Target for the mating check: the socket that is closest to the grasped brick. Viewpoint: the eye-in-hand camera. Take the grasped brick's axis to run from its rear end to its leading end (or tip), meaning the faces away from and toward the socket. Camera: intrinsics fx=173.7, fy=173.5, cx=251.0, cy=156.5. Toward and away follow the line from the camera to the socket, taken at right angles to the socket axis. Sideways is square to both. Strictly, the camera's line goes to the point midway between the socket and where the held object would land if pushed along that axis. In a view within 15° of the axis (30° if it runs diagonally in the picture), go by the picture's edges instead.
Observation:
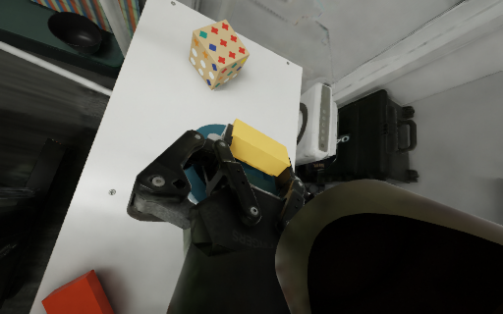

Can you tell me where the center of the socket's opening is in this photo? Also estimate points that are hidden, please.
(246, 162)
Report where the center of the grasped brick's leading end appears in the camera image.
(250, 157)
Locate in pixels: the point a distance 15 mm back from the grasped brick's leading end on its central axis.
(258, 147)
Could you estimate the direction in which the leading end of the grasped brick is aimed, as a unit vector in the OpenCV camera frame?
[-0.53, 0.65, 0.54]
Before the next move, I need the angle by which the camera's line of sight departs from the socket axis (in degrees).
56
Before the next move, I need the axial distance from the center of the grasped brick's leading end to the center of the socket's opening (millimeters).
6.7
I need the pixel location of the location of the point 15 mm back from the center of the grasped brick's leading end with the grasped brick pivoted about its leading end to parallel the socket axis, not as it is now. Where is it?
(257, 147)
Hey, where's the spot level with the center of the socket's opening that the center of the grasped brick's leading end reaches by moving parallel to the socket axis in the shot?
(246, 161)
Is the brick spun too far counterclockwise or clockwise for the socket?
Clockwise
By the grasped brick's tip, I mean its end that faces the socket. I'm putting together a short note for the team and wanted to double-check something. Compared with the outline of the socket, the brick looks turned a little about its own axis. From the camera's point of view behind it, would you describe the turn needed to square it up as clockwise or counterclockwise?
Counterclockwise
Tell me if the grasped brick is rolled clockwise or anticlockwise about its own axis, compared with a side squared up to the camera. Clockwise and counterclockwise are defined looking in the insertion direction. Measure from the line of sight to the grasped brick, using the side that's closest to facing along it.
Anticlockwise
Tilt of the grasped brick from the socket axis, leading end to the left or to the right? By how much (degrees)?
1° left
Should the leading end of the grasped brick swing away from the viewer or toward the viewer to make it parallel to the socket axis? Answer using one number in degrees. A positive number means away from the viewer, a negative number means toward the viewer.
0
